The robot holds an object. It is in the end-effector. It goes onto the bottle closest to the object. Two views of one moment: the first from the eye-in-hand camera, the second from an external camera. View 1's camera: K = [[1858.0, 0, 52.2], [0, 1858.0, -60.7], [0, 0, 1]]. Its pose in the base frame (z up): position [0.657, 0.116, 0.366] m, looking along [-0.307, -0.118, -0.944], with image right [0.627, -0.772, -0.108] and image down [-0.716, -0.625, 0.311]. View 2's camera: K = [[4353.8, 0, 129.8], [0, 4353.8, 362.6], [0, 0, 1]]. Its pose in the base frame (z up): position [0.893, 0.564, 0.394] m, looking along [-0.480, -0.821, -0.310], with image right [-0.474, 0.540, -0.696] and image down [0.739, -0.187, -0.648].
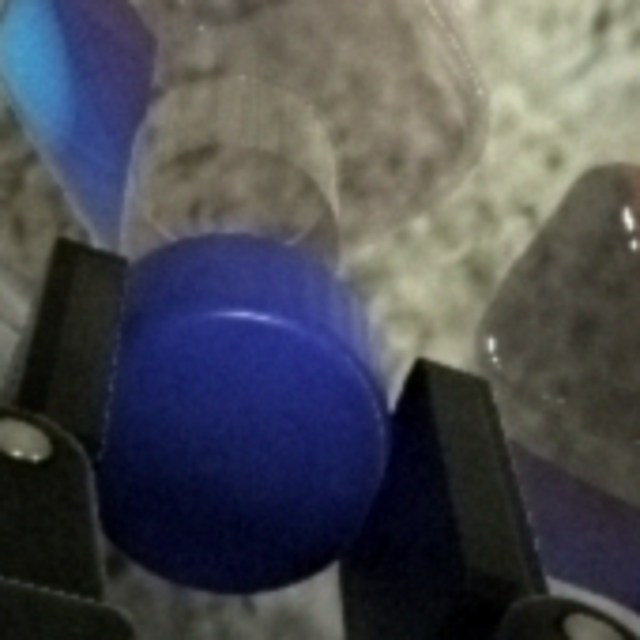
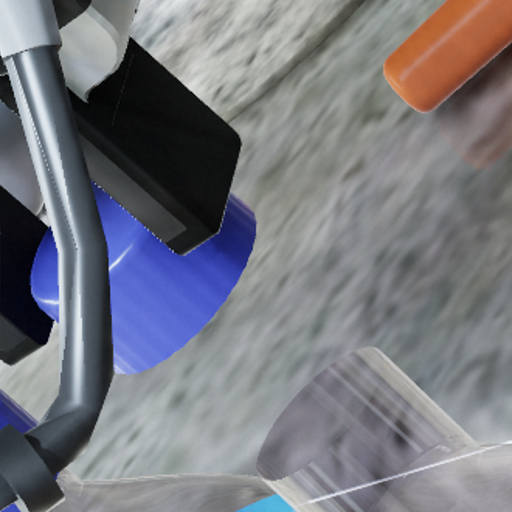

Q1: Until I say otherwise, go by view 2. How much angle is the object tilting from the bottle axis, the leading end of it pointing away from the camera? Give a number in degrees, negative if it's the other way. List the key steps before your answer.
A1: If it were straight, the object would be seen about 72° from end-on
It's seen about 66° from end-on
Its back end leans 72 - 66 = 6° toward the camera, so its leading end points away from the camera
Answer: 6
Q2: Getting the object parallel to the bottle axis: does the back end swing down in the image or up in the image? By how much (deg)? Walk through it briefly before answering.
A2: Leading end at [180, 287]
10 mm back along its center line: [131, 246]
If it were straight, that would be at [132, 242]
The difference has a component of 3.9 px down in the image
At about 6.95 px/mm, that's 3.9 / 6.95 = 0.6 mm
Its back end leans asin(0.6 / 10) = 3° that way, so its leading end points up in the image
Answer: 3° up
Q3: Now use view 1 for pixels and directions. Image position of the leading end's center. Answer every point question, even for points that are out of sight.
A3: [229, 377]
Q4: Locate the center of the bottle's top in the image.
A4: [228, 245]
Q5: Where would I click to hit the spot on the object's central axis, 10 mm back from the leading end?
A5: [229, 422]
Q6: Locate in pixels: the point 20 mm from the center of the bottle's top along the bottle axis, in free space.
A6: [224, 334]
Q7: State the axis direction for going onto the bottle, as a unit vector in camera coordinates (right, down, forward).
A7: [0.11, -0.31, 0.94]
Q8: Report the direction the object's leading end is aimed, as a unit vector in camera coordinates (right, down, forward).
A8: [0.09, -0.20, 0.98]
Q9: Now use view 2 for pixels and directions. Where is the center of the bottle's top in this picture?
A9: [320, 413]
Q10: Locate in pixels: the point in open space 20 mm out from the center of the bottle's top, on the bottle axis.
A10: [226, 324]
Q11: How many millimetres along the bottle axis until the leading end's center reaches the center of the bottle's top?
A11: 29.1 mm
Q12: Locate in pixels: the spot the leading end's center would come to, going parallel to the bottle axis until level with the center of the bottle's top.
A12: [317, 416]
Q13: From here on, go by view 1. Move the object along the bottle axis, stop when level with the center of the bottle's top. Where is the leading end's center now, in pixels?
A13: [233, 243]
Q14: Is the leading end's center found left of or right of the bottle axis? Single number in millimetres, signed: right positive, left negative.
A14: 0.6
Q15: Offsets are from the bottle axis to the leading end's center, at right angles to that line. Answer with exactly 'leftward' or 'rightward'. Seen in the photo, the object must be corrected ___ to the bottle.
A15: leftward
